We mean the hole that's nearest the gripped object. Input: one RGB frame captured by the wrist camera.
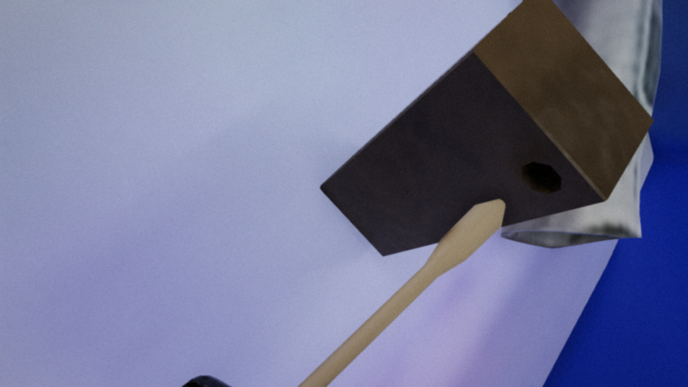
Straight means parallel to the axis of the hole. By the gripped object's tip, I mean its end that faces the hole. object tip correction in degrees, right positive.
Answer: -7
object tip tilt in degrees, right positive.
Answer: 7
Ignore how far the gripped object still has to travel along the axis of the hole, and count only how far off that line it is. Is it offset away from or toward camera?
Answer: Away
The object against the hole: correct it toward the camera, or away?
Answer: toward the camera
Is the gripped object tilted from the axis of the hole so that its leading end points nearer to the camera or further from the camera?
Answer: nearer
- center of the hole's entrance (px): [540, 178]
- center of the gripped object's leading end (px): [501, 202]
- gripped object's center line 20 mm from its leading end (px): [409, 292]
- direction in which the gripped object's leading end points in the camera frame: [0.74, -0.61, 0.28]
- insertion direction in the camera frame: [0.65, -0.63, 0.42]
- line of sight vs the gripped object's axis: 59 degrees
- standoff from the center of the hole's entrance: 3 mm
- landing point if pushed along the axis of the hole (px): [511, 189]
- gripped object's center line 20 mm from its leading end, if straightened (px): [426, 301]
